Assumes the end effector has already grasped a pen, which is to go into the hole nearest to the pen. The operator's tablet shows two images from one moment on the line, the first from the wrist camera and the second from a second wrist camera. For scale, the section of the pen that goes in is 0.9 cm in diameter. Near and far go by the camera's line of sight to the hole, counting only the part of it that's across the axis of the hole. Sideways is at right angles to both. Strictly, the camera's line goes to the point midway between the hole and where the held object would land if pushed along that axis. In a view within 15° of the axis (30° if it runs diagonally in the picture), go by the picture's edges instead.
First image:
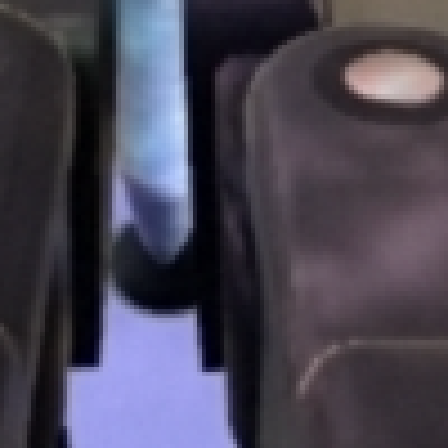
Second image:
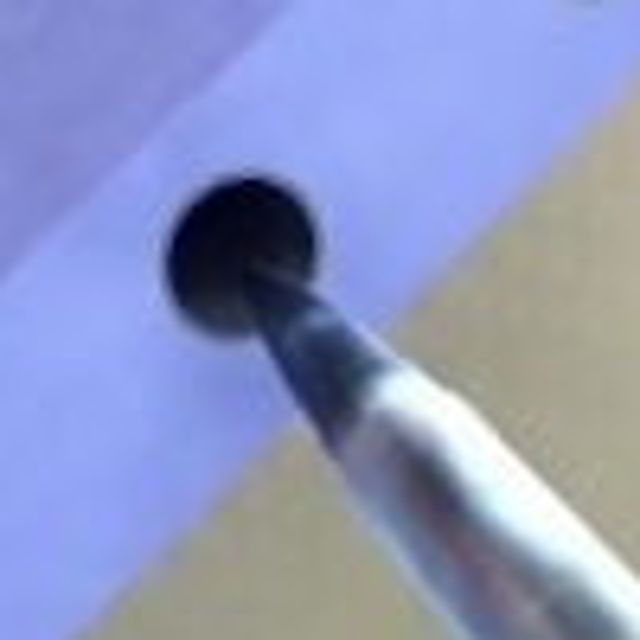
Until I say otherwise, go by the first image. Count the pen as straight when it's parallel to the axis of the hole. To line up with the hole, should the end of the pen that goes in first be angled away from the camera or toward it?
toward
